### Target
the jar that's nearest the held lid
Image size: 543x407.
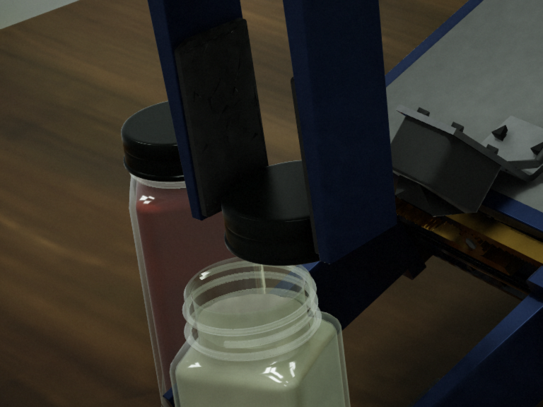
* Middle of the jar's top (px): (247,283)
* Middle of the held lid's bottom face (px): (299,230)
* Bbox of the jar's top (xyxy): [183, 253, 311, 315]
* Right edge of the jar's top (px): (311,275)
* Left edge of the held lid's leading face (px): (224,242)
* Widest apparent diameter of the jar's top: 129 px
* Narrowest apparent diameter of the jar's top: 60 px
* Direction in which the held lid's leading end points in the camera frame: [0.14, 0.89, 0.43]
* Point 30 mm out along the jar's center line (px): (233,186)
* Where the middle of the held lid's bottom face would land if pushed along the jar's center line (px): (304,274)
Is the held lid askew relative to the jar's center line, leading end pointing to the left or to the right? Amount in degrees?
1° right
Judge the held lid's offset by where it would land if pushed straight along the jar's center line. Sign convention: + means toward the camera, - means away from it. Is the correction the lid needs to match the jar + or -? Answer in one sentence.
The correction is +.
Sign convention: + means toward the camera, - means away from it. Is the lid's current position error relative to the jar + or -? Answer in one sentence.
The error is -.
